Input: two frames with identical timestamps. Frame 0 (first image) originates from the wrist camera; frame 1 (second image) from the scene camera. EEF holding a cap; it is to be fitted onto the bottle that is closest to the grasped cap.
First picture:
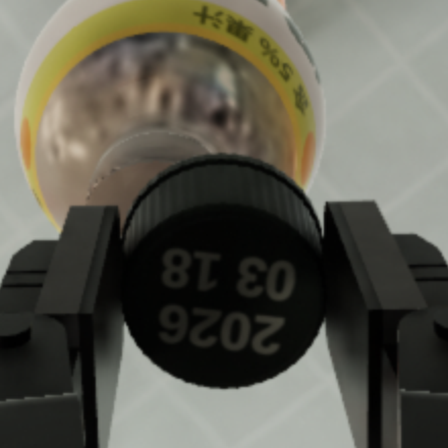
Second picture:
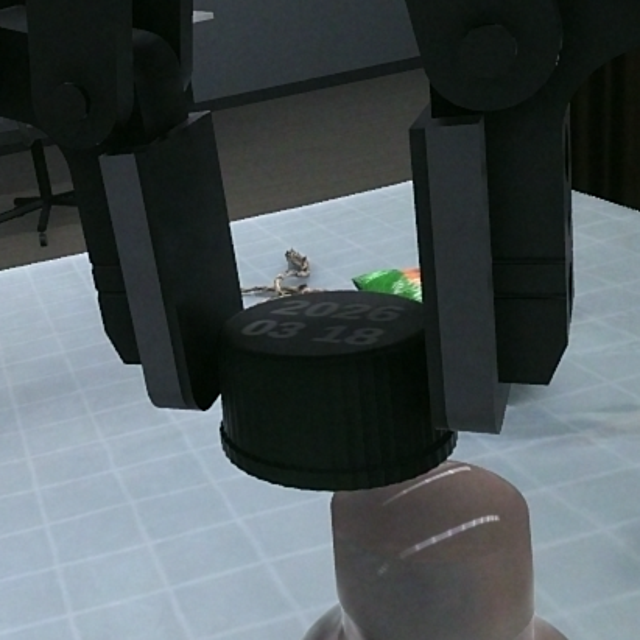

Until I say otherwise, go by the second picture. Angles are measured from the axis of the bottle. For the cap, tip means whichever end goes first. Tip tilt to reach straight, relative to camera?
3.6° away from the camera.

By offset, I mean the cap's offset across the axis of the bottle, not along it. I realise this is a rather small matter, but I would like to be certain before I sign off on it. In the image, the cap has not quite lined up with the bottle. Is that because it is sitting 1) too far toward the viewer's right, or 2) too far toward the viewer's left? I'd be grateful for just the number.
2

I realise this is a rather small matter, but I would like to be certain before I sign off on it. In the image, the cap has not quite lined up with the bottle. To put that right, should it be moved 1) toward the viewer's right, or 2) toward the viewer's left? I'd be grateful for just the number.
1

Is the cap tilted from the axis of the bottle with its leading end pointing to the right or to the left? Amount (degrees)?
0.7 degrees left
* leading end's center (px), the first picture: (221, 245)
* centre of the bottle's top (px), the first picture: (156, 234)
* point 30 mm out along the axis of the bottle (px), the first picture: (147, 322)
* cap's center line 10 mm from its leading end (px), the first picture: (223, 278)
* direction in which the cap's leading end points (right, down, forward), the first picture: [0.04, -0.27, 0.96]
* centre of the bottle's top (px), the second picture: (425, 505)
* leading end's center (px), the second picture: (335, 436)
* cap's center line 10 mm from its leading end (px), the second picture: (328, 368)
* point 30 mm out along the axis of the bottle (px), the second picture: (408, 300)
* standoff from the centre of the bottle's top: 11.0 mm
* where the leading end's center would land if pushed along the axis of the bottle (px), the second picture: (343, 506)
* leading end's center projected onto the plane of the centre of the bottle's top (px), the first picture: (220, 217)

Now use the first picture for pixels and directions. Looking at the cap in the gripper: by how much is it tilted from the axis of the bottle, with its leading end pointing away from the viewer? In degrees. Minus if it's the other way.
-3.6
